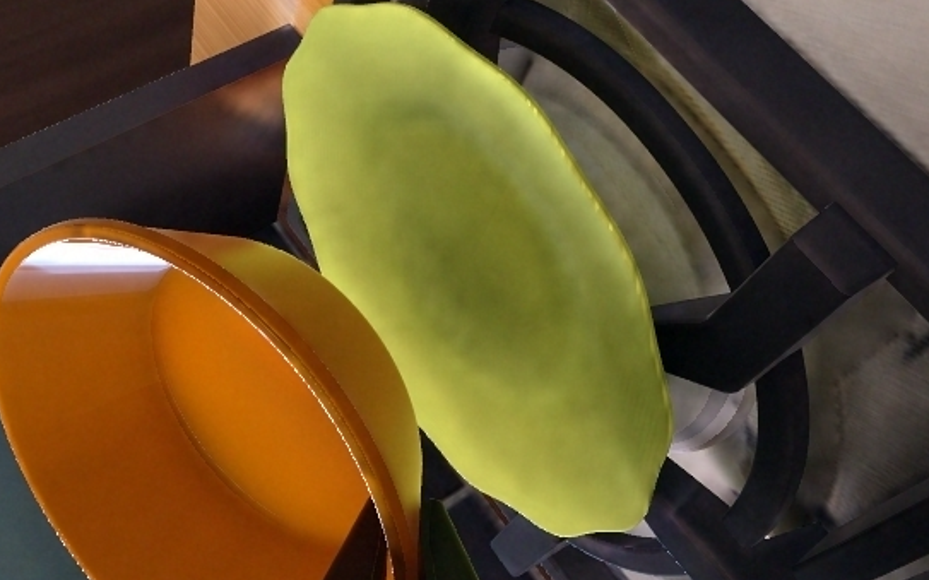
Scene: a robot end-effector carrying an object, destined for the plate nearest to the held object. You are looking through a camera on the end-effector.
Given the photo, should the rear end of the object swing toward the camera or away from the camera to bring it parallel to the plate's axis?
Away

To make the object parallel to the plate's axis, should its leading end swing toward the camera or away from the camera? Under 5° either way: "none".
Toward

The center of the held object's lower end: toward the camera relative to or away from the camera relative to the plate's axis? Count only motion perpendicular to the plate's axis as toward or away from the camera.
Toward

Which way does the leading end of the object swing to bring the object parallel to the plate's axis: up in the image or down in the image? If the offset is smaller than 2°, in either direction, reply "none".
Down

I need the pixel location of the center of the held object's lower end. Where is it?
(282, 389)

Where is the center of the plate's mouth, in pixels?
(439, 282)

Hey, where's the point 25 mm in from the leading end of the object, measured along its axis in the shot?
(176, 479)

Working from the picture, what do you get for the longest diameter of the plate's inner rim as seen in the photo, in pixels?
465 px

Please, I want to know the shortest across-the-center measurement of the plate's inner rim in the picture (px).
227 px

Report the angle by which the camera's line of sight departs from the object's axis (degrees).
52°

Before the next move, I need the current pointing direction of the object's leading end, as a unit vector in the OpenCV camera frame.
[0.60, -0.41, 0.68]

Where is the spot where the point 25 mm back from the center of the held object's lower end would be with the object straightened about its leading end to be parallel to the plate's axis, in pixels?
(144, 467)

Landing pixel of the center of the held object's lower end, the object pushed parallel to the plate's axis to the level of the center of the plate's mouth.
(456, 292)
